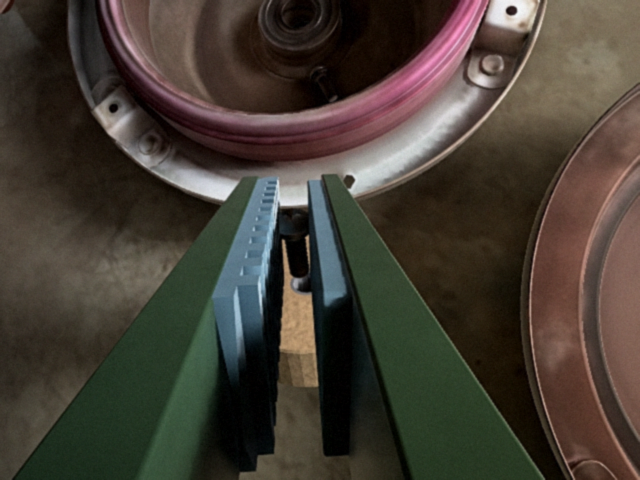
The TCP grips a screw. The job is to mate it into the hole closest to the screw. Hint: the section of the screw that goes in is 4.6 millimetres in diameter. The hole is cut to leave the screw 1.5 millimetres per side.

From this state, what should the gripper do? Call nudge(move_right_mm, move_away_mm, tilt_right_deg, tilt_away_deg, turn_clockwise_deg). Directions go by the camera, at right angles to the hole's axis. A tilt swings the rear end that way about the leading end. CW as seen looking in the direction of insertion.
nudge(1.6, 8.1, 1, 0, 0)
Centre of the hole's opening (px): (307, 282)
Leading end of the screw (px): (299, 272)
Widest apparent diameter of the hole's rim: 29 px
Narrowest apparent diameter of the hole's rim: 20 px
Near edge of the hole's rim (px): (308, 292)
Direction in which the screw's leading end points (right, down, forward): [0.08, 0.80, 0.60]
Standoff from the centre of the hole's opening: 11 mm
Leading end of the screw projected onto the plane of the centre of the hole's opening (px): (304, 305)
